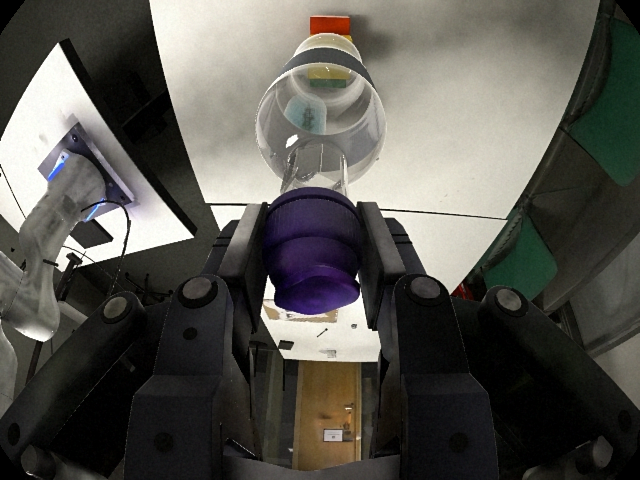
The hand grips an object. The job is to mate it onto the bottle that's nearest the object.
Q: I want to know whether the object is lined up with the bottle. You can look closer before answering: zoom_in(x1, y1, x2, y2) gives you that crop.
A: zoom_in(170, 70, 430, 330)
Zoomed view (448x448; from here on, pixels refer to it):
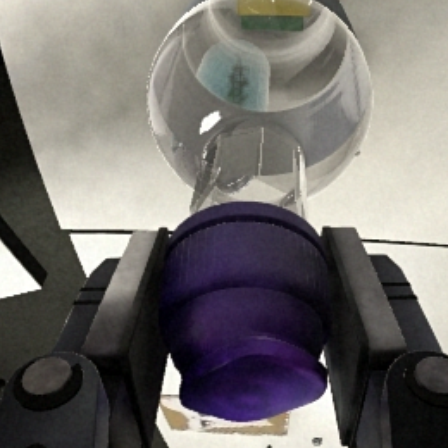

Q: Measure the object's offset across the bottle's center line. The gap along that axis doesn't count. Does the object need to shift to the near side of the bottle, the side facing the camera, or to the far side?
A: far

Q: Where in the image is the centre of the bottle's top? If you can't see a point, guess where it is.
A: [249, 222]

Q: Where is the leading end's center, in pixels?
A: [245, 263]

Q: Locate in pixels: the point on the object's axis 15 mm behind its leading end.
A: [245, 326]

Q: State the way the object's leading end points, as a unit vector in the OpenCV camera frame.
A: [-0.03, -0.78, 0.63]

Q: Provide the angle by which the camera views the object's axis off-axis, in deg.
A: 47

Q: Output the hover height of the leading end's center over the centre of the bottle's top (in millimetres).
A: 15

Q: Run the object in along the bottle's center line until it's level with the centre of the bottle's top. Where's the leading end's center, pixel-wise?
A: [249, 213]

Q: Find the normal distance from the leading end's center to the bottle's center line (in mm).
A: 3
